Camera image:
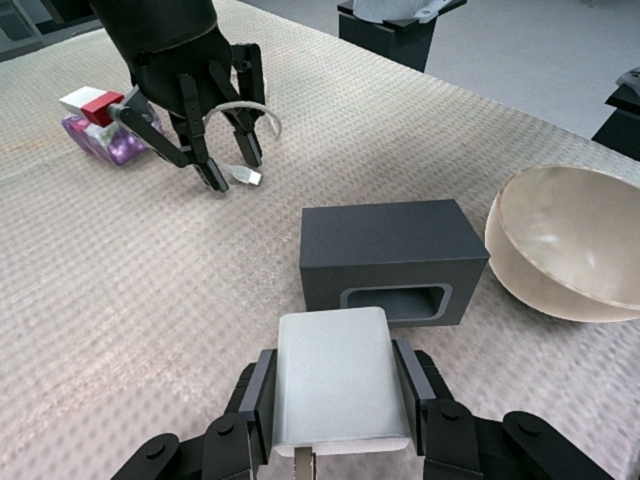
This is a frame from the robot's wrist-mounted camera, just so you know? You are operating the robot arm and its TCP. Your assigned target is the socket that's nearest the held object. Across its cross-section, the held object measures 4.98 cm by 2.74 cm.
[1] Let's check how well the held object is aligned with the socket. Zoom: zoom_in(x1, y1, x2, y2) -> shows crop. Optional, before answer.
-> zoom_in(180, 130, 530, 480)
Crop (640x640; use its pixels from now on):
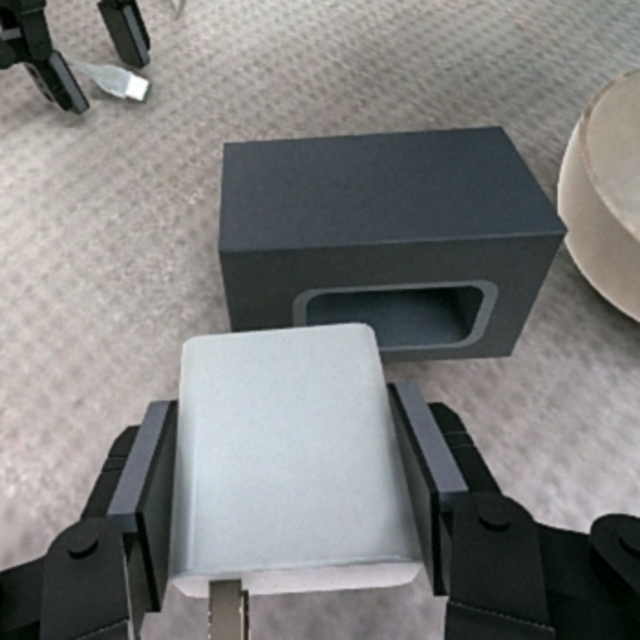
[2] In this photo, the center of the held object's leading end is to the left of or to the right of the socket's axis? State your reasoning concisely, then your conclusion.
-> Leading end at (279, 354), socket at (391, 319)
Gap along the axis ≈ 15.2 mm
Pushed straight in, it lands at (277, 308)
Its miss has a component of 111.3 px left
Scale that way ≈ 3.4 px/mm
Offset = 111.3 / 3.4 = 32.7 mm
=> Left
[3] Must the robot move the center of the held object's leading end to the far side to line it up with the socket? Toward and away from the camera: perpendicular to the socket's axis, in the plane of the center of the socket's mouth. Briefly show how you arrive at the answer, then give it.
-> Leading end at (279, 354), socket at (391, 319)
Gap along the axis ≈ 15.2 mm
Pushed straight in, it lands at (277, 308)
Its miss has a component of 25.4 px to the near side
Scale that way ≈ 2.03 px/mm
Offset = 25.4 / 2.03 = 12.5 mm
=> Yes
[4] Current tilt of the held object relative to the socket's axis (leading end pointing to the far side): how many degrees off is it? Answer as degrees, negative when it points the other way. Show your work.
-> Leading end at (279, 354)
50 mm back along its center line: (296, 577)
If it were straight, that would be at (291, 573)
The difference has a component of 6.0 px to the far side
At about 1.53 px/mm, that's 6.0 / 1.53 = 3.9 mm
Its back end leans asin(3.9 / 50) = 4° that way, so its leading end points to the near side
=> -4
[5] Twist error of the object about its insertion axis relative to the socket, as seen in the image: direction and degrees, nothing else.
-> counterclockwise 2°
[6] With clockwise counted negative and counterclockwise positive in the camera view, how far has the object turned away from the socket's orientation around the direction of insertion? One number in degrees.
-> +2°
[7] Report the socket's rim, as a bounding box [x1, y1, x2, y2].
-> [306, 284, 488, 350]
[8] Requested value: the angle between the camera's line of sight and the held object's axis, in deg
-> 62
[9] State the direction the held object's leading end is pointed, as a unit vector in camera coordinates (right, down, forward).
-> [-0.04, -0.72, 0.70]
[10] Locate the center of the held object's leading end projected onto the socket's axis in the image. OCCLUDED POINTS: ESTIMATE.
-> (402, 365)
